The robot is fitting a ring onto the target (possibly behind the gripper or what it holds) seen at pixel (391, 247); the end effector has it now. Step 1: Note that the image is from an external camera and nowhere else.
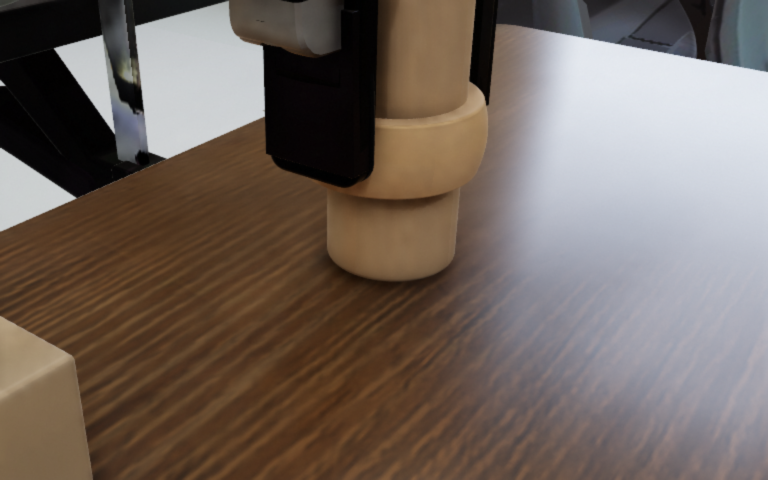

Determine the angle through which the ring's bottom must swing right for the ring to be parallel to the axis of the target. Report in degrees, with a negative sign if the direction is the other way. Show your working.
Bottom at (386, 160)
10 mm back along its center line: (388, 117)
If it were straight, that would be at (388, 117)
The difference has a component of 0.4 px right
At about 4.68 px/mm, that's 0.4 / 4.68 = 0.1 mm
Its back end leans asin(0.1 / 10) = 1° that way, so its bottom points left
Answer: 1
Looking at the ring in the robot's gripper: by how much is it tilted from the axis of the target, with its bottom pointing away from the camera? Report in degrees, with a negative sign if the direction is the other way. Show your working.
Bottom at (386, 160)
10 mm back along its center line: (388, 117)
If it were straight, that would be at (388, 117)
The difference has a component of 0.1 px toward the camera
At about 1.64 px/mm, that's 0.1 / 1.64 = 0.1 mm
Its back end leans asin(0.1 / 10) = 1° that way, so its bottom points away from the camera
Answer: 1
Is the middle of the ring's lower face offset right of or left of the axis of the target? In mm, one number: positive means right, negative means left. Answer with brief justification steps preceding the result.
Bottom at (386, 160), target at (391, 247)
Gap along the axis ≈ 21.5 mm
Pushed straight on, it lands at (382, 246)
Its miss has a component of 8.3 px left
Scale that way ≈ 4.35 px/mm
Offset = 8.3 / 4.35 = 1.9 mm
Answer: -1.9
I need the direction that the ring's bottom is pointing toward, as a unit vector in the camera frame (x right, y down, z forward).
[-0.04, 0.88, 0.48]
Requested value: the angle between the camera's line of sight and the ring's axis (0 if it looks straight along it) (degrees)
66°
